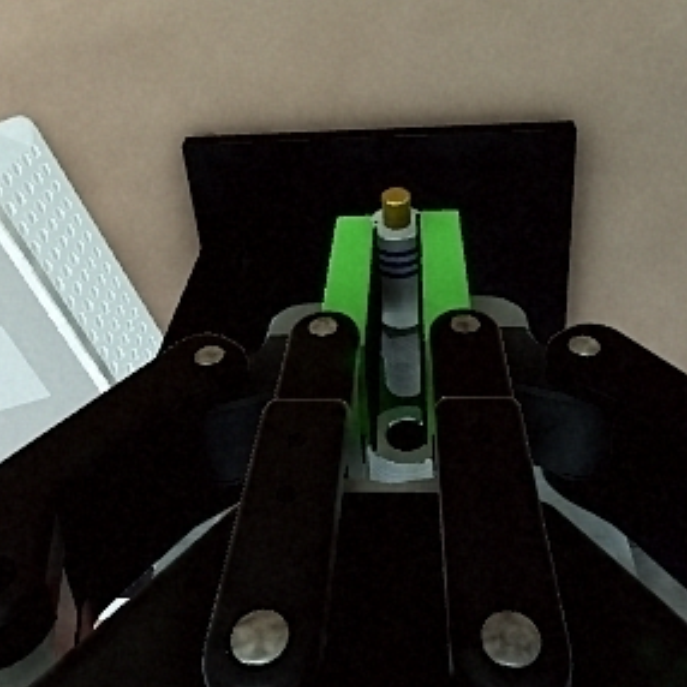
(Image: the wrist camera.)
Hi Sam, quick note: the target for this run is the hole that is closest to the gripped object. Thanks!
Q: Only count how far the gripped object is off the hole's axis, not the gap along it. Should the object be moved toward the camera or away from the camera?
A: toward the camera
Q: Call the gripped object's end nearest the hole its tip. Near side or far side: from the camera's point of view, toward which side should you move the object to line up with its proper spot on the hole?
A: Near side
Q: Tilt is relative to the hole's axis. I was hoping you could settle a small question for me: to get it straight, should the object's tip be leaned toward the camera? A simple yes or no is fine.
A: Yes
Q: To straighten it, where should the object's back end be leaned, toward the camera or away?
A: It should be leaned away from the camera.
